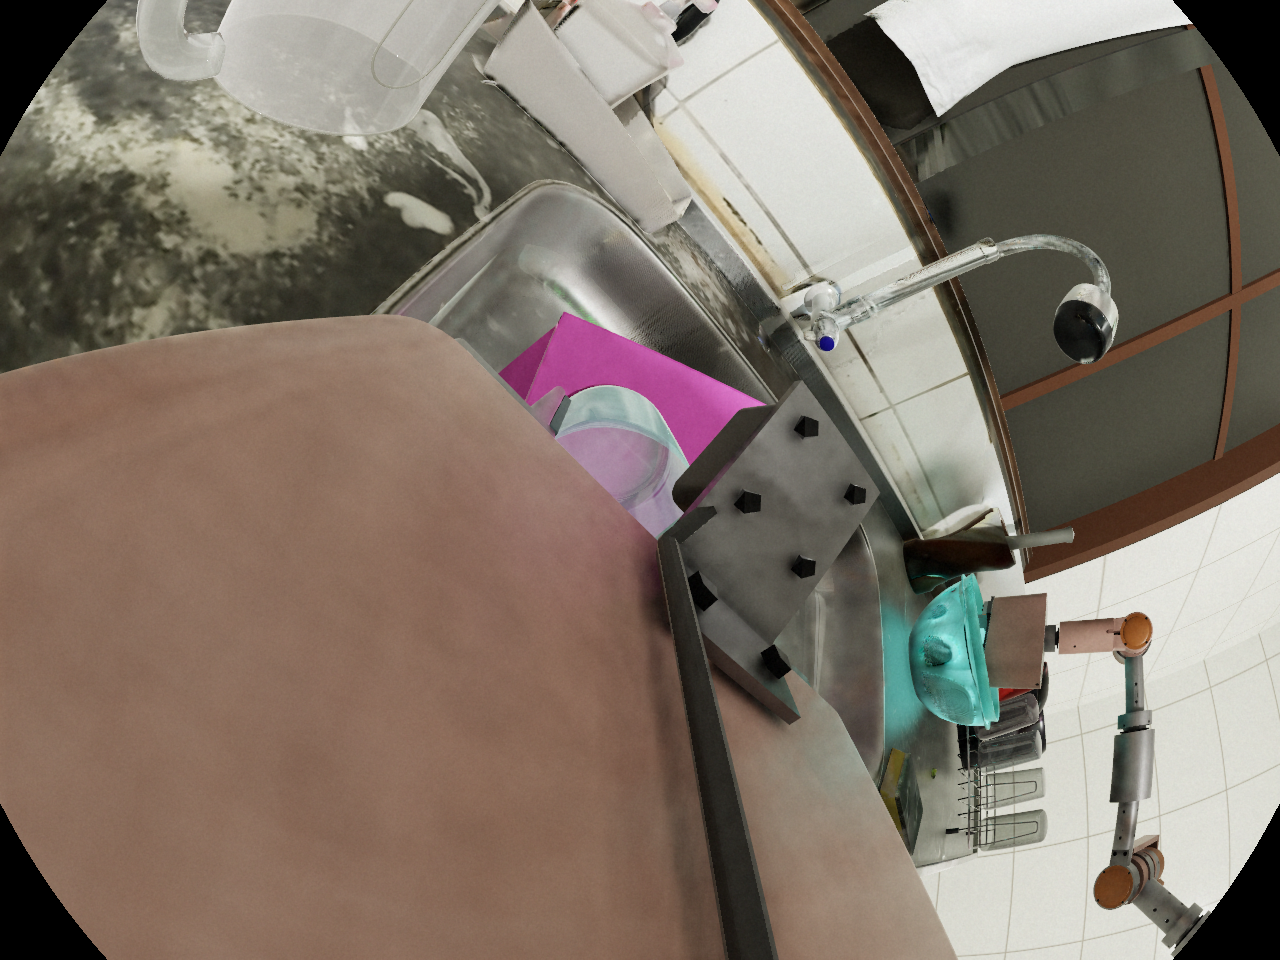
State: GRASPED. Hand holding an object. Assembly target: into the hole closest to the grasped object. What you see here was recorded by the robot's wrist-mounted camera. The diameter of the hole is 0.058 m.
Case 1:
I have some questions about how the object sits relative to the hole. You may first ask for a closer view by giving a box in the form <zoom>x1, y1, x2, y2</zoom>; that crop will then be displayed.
<zoom>500, 340, 740, 580</zoom>
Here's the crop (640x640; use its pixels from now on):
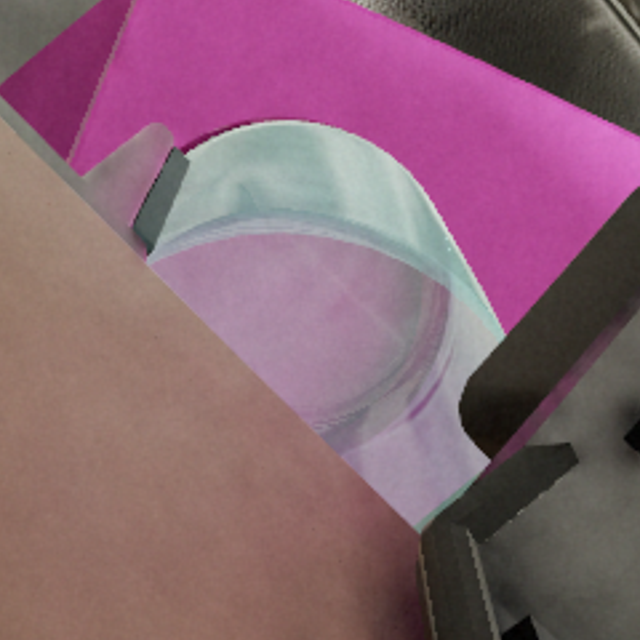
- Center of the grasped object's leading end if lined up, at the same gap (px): (294,296)
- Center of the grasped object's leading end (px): (287,277)

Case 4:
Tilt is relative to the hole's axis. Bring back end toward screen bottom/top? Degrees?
Toward screen top, 15.5°

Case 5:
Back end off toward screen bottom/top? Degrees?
Toward screen bottom, 15.5°

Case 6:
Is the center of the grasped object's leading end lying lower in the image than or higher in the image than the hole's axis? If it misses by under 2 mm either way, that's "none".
Higher

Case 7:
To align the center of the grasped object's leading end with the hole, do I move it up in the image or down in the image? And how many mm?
3 mm down
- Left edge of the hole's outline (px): (104,297)
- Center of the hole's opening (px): (282,293)
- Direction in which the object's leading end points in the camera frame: [-0.05, -0.38, 0.93]
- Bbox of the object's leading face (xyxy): [129, 121, 445, 421]
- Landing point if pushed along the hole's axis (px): (275,274)

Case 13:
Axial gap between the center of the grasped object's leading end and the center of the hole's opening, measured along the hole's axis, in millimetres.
Can't tell exactly when looking along the axis: roughly 4 to 27 mm. A look from the side would help.
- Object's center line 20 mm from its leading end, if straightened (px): (316,282)

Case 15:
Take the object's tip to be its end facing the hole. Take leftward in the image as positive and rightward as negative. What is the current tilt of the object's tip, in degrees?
-12.3°
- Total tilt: 20.0°
